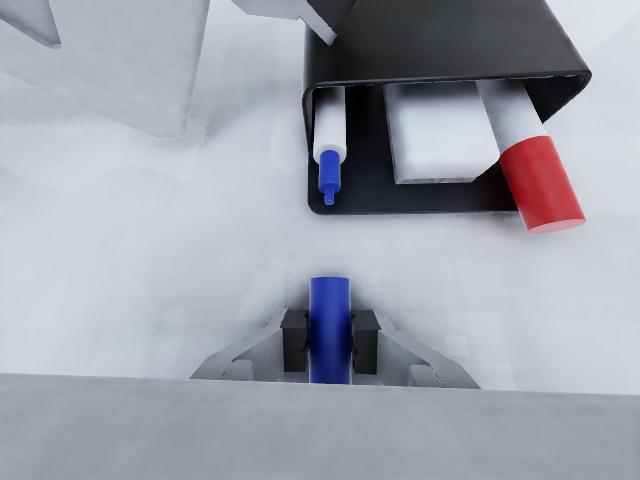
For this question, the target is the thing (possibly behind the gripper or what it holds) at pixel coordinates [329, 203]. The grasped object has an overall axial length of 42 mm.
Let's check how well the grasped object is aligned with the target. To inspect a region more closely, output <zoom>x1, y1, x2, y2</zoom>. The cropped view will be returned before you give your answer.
<zoom>210, 160, 440, 390</zoom>
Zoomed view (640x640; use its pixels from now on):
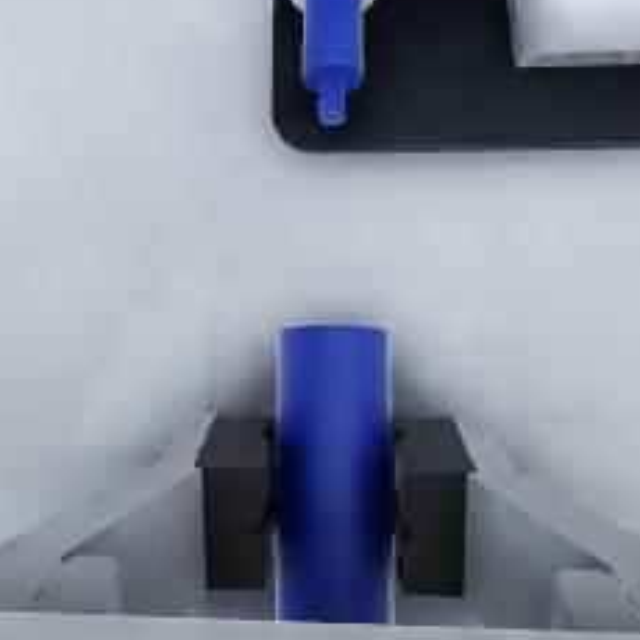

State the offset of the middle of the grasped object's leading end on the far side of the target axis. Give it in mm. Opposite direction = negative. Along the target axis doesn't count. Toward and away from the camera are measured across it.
8.6

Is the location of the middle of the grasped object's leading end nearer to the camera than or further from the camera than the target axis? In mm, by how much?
further, 8.6 mm

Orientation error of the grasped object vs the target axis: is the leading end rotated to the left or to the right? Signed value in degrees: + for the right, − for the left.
0
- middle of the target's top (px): (331, 120)
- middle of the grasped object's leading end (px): (333, 332)
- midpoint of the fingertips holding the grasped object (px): (333, 451)
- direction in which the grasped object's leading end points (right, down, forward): [0.01, -0.95, 0.31]
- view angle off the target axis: 61°
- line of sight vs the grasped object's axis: 84°
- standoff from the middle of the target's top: 35.5 mm
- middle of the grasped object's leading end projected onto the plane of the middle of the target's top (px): (331, 142)
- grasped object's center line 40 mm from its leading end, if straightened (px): (335, 608)
